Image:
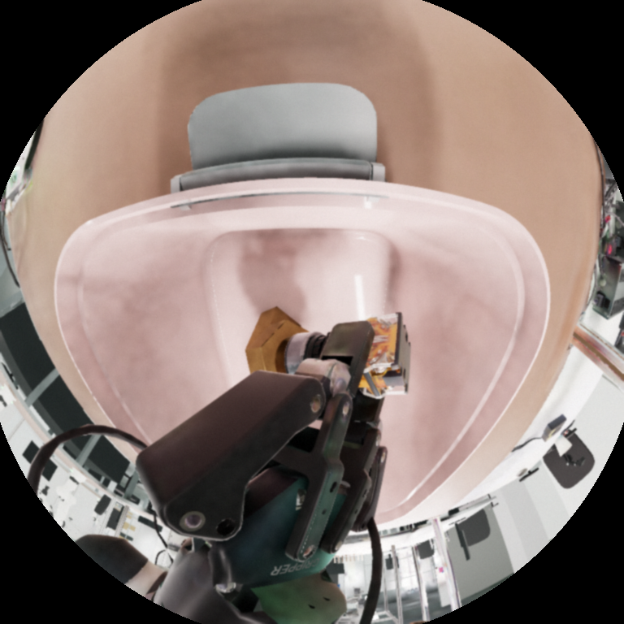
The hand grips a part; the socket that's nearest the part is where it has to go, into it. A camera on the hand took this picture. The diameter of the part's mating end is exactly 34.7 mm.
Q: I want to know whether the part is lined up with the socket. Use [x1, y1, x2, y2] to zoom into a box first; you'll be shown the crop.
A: [200, 250, 450, 500]
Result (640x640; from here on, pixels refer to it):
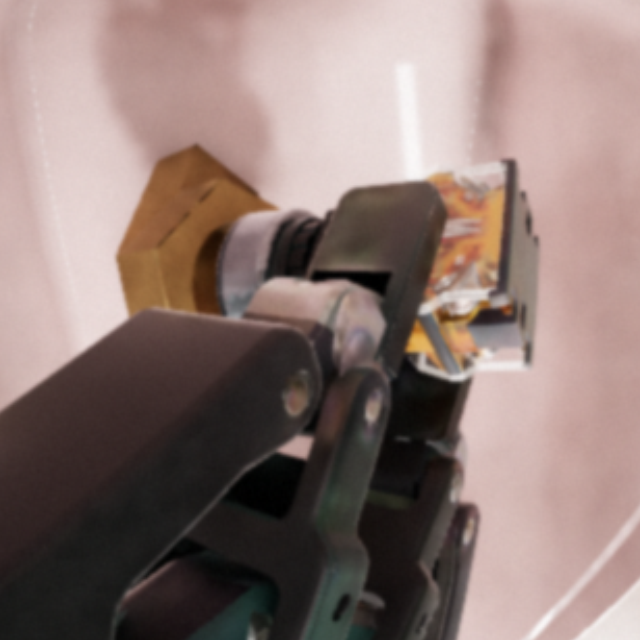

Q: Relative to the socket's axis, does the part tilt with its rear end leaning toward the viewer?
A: No

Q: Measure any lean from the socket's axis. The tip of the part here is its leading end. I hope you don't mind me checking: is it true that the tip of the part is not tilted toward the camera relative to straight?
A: No

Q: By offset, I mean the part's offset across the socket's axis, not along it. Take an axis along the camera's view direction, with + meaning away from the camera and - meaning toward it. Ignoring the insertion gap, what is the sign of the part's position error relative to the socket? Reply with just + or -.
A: -

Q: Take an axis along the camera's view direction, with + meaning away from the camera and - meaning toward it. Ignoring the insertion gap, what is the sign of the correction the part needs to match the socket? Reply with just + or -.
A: +

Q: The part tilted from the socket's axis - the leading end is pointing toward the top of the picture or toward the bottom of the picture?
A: Up
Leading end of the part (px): x=254, y=282
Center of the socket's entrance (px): x=246, y=286
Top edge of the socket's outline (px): x=240, y=220
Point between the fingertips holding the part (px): x=418, y=252
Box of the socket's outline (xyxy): [192, 220, 293, 353]
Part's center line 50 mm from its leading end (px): x=447, y=271
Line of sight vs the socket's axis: 41°
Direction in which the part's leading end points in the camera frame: [-0.83, 0.15, 0.53]
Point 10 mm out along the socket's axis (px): x=269, y=284
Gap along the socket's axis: 20.1 mm
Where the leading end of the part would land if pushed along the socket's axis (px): x=205, y=286
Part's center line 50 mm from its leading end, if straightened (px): x=426, y=261
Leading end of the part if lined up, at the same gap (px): x=295, y=281
